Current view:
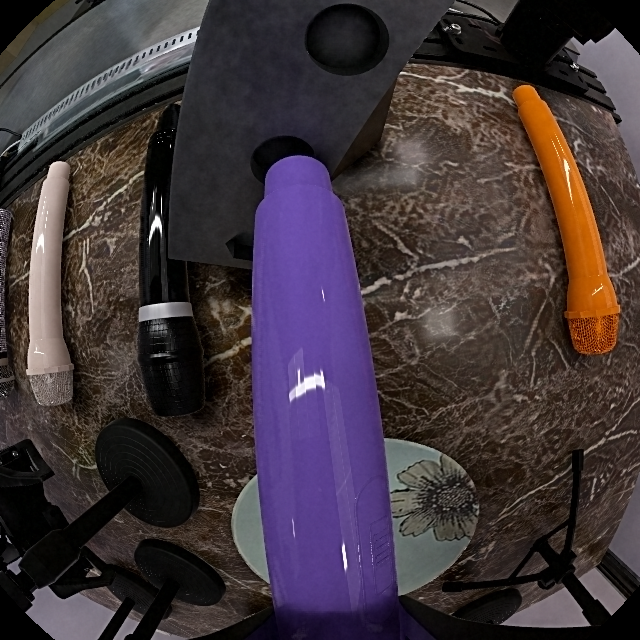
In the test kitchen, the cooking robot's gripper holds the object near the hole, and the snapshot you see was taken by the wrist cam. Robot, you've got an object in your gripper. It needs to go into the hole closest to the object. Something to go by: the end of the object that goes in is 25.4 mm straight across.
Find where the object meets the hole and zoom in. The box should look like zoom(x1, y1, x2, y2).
zoom(180, 20, 560, 400)
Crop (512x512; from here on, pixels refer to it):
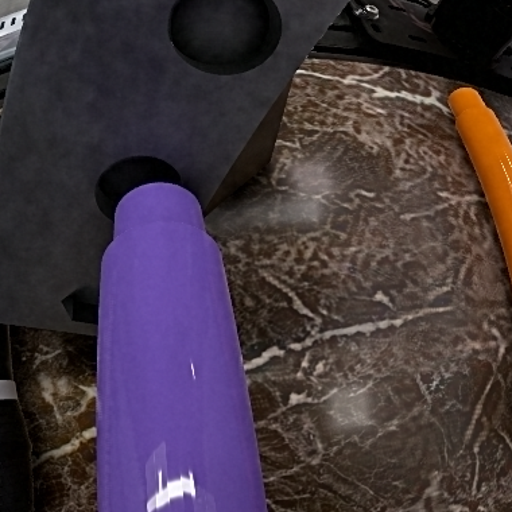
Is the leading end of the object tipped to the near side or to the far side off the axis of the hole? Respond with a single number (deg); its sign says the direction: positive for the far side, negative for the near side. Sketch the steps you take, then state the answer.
Leading end at (158, 214)
50 mm back along its center line: (169, 363)
If it were straight, that would be at (171, 355)
The difference has a component of 8.3 px to the far side
At about 2.42 px/mm, that's 8.3 / 2.42 = 3.4 mm
Its back end leans asin(3.4 / 50) = 4° that way, so its leading end points to the near side
Final answer: -4
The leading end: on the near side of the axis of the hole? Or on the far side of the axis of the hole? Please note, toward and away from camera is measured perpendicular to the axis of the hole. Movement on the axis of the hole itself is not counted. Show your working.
Leading end at (158, 214), hole at (139, 193)
Gap along the axis ≈ 4.0 mm
Pushed straight in, it lands at (157, 206)
Its miss has a component of 14.3 px to the far side
Scale that way ≈ 2.67 px/mm
Offset = 14.3 / 2.67 = 5.4 mm
Final answer: Far side
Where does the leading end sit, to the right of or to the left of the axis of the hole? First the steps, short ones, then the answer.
Leading end at (158, 214), hole at (139, 193)
Gap along the axis ≈ 4.0 mm
Pushed straight in, it lands at (157, 206)
Its miss has a component of 17.2 px right
Scale that way ≈ 3.39 px/mm
Offset = 17.2 / 3.39 = 5.1 mm
Final answer: Right
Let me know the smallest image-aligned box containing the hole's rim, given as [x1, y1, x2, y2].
[94, 155, 184, 227]
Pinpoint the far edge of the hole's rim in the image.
(142, 227)
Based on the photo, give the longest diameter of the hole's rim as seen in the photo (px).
89
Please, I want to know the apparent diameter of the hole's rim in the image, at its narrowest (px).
71
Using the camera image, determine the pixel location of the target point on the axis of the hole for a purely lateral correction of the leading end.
(139, 201)
